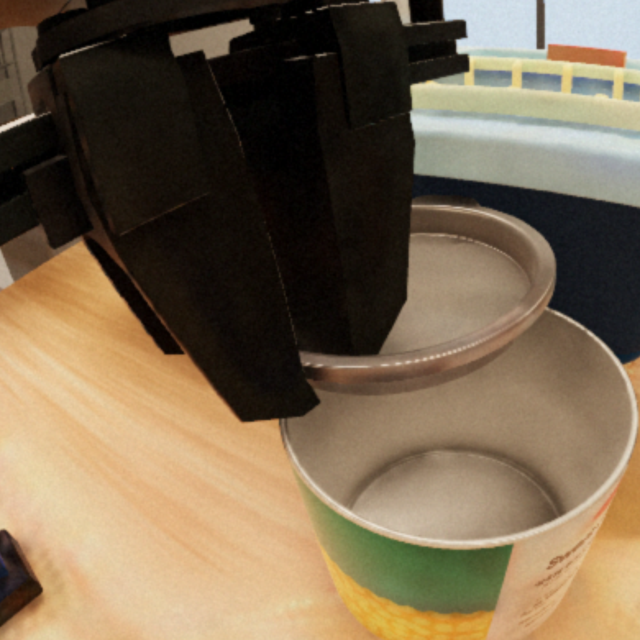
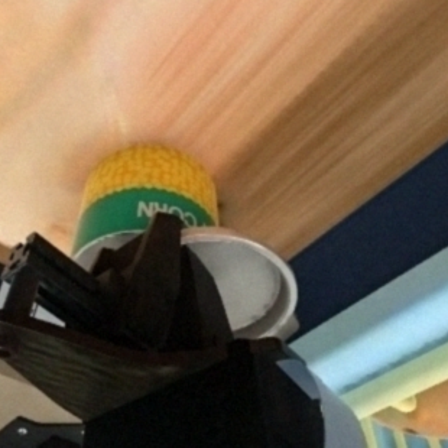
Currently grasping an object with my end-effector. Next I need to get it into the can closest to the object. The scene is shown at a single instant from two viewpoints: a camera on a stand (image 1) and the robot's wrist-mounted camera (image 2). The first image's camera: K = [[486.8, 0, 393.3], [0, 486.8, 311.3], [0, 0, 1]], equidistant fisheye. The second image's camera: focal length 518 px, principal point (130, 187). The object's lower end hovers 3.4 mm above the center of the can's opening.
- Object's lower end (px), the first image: (393, 300)
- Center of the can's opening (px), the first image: (459, 385)
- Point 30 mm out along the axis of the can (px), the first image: (462, 213)
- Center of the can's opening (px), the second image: (143, 287)
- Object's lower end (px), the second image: (205, 282)
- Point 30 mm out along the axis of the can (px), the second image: (138, 356)
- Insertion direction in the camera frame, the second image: [0.07, -0.64, 0.77]
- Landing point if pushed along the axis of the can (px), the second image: (204, 275)
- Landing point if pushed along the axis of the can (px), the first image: (394, 315)
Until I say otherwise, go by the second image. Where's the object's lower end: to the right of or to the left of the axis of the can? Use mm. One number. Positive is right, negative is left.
22.8
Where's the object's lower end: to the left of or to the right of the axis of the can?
Right
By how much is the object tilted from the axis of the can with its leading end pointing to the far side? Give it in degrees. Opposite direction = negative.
4
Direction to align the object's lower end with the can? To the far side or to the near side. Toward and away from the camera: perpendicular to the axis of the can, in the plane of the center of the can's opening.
Far side
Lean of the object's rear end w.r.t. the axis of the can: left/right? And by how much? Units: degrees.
Right, 1°
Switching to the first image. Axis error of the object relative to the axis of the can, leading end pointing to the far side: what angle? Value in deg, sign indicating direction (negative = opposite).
-1
